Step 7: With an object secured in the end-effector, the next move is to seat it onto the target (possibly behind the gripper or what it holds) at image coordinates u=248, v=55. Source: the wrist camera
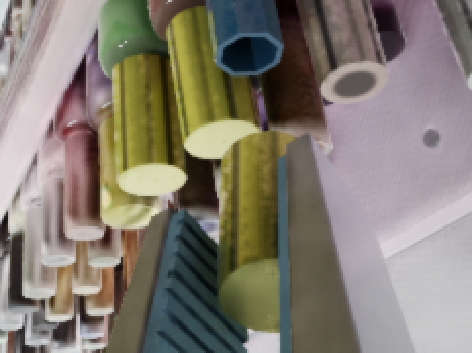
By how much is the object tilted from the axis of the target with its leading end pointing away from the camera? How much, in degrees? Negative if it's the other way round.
22.4

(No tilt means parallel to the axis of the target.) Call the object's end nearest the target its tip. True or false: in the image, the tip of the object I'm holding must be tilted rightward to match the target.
False

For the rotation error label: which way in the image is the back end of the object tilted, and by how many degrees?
Left, 4.0°

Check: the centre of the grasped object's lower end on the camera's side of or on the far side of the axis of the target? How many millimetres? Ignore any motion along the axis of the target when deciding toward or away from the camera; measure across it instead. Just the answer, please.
far side, 7 mm

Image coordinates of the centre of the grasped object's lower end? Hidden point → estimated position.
(268, 168)

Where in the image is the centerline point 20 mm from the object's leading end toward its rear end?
(272, 235)

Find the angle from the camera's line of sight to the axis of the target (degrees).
51.6°

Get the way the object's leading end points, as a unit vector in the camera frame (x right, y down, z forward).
[-0.03, -0.63, 0.77]

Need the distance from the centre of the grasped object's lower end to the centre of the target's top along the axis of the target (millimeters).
26 mm

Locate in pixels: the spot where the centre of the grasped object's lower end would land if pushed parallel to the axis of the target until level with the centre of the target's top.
(252, 72)
